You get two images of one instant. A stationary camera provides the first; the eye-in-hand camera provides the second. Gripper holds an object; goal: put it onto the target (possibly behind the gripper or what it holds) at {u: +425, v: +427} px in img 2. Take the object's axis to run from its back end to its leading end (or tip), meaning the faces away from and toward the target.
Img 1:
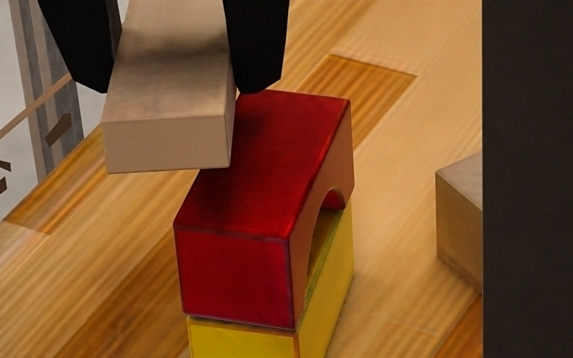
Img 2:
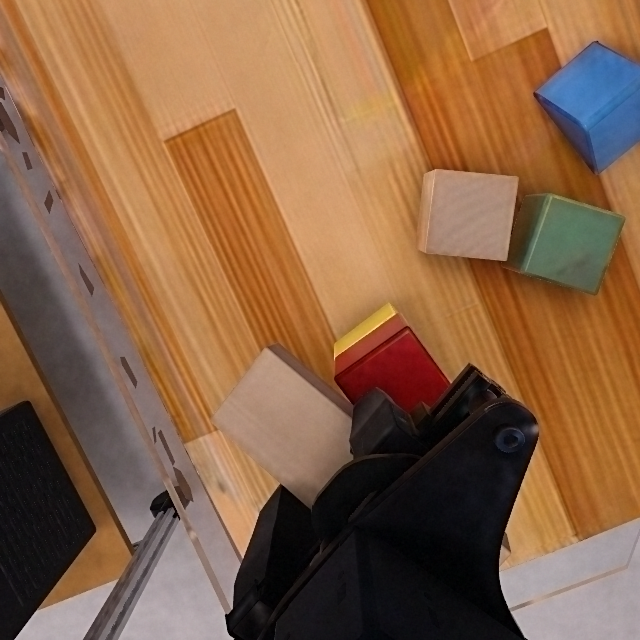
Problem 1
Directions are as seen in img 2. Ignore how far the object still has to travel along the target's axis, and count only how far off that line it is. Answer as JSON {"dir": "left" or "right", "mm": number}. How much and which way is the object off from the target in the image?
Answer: {"dir": "left", "mm": 23}
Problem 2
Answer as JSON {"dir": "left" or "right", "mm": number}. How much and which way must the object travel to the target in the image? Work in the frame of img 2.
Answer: {"dir": "right", "mm": 23}
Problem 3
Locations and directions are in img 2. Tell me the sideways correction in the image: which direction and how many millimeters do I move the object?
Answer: Right, 23 mm
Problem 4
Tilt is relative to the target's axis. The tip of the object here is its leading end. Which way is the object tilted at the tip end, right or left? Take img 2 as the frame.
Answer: Right
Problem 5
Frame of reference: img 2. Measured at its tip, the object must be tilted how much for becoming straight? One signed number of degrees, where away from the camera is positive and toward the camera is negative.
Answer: -9°
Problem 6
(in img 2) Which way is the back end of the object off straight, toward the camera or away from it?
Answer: Toward the camera, by 9°.
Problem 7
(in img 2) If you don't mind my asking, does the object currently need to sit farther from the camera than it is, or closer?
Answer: closer
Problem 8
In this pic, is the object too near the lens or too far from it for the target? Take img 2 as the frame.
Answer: Too far
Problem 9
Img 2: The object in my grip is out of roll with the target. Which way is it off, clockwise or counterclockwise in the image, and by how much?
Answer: Counterclockwise, by 16°.
